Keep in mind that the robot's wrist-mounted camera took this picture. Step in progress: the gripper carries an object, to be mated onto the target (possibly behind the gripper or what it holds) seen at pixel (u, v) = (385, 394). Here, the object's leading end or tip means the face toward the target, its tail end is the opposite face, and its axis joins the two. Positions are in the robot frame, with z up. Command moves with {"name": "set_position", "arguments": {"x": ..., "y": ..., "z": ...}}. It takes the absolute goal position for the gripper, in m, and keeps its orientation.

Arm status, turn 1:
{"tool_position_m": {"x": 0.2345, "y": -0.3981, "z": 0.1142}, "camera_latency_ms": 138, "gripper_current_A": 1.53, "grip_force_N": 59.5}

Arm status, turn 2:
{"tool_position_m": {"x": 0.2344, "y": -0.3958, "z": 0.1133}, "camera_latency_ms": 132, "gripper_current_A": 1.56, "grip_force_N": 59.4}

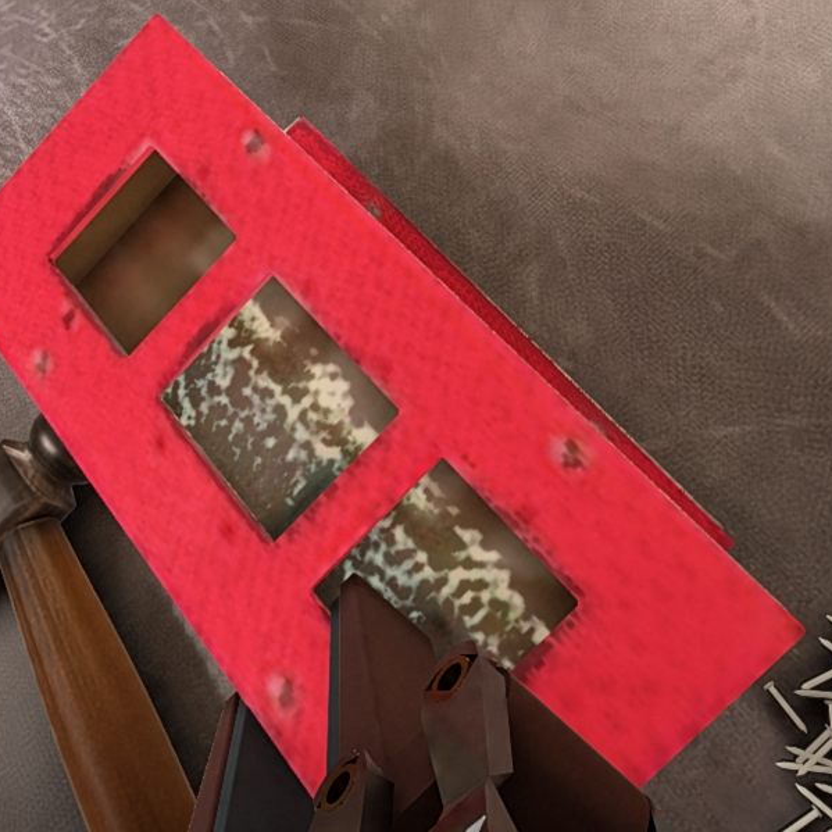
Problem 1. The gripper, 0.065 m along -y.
{"name": "set_position", "arguments": {"x": 0.2344, "y": -0.4608, "z": 0.1133}}
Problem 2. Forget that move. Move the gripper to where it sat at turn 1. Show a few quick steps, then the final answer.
Now at {"x": 0.2344, "y": -0.3958, "z": 0.1133}
Move by {"x": 0.0001, "y": -0.0023, "z": 0.0009}
x: 0.2344 + 0.0001 = 0.2345
y: -0.3958 - 0.0023 = -0.3981
z: 0.1133 + 0.0009 = 0.1142
So: {"name": "set_position", "arguments": {"x": 0.2345, "y": -0.3981, "z": 0.1142}}
